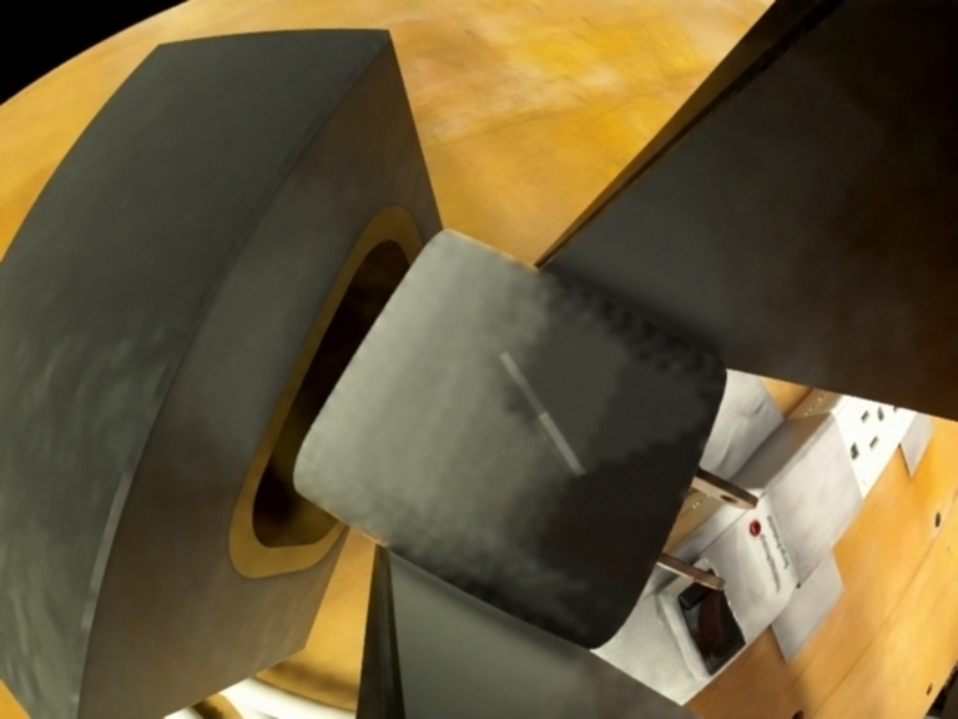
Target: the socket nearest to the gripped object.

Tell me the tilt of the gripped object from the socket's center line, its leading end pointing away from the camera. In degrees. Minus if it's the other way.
-3
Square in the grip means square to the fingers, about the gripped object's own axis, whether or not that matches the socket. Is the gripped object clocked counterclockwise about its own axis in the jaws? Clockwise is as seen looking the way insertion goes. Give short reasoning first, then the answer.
Across its leading end, its midline runs from (314, 495) to (457, 256)
Square in the fingers, that would run from (317, 495) to (457, 253)
So it's rolled about 3° clockwise
Answer: No
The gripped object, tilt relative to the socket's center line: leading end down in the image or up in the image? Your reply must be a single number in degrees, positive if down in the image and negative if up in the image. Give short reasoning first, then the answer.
Leading end at (387, 369)
50 mm back along its center line: (696, 526)
If it were straight, that would be at (720, 483)
The difference has a component of 48.4 px down in the image
At about 7.14 px/mm, that's 48.4 / 7.14 = 6.8 mm
Its back end leans asin(6.8 / 50) = 8° that way, so its leading end points up in the image
Answer: -8
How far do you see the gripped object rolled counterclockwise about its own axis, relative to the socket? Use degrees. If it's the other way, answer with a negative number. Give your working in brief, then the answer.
Across its leading end, its midline runs from (314, 495) to (457, 256)
Matched to the socket, that would run from (315, 495) to (457, 255)
So it's rolled about 1° clockwise
Answer: -1
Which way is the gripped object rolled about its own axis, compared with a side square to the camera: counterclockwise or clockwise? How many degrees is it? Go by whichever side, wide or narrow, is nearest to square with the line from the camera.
Clockwise, 9°
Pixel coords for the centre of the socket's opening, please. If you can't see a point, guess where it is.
(350, 403)
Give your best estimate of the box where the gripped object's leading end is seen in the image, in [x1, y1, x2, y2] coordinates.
[293, 230, 459, 495]
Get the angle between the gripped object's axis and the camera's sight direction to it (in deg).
72°
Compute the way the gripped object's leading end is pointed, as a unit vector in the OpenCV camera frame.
[-0.88, -0.44, 0.16]
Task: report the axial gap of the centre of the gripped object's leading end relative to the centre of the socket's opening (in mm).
3.7 mm
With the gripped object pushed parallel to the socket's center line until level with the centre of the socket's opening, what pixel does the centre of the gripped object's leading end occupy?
(365, 361)
